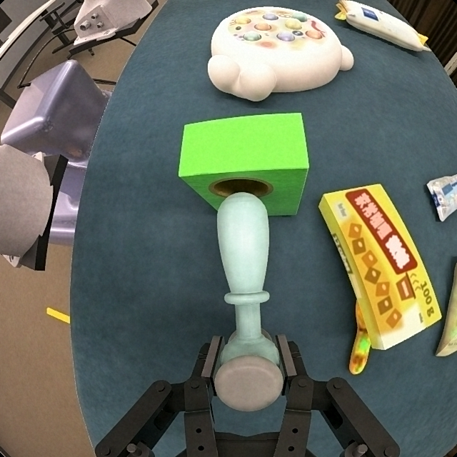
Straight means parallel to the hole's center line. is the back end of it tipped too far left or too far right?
right
